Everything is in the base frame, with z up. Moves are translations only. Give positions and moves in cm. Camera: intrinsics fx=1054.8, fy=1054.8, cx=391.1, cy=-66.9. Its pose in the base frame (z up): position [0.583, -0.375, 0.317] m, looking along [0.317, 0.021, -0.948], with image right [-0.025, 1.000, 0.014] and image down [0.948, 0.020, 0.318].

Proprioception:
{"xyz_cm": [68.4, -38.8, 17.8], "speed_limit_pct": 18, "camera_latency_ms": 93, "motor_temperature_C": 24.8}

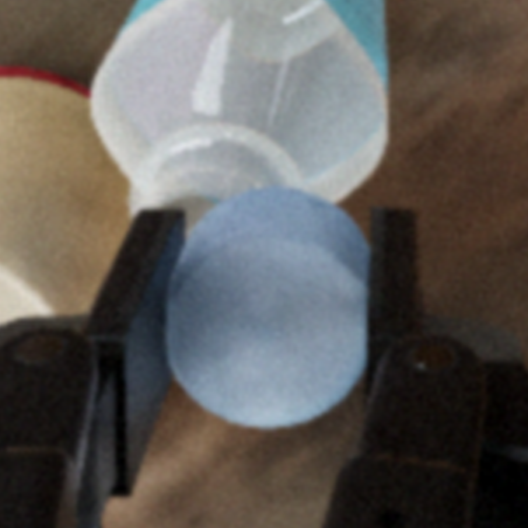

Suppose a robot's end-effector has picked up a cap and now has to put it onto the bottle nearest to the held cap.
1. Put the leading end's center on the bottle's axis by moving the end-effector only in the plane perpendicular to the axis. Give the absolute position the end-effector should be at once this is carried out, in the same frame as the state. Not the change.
[68.8, -40.1, 17.8]

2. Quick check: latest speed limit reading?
18%
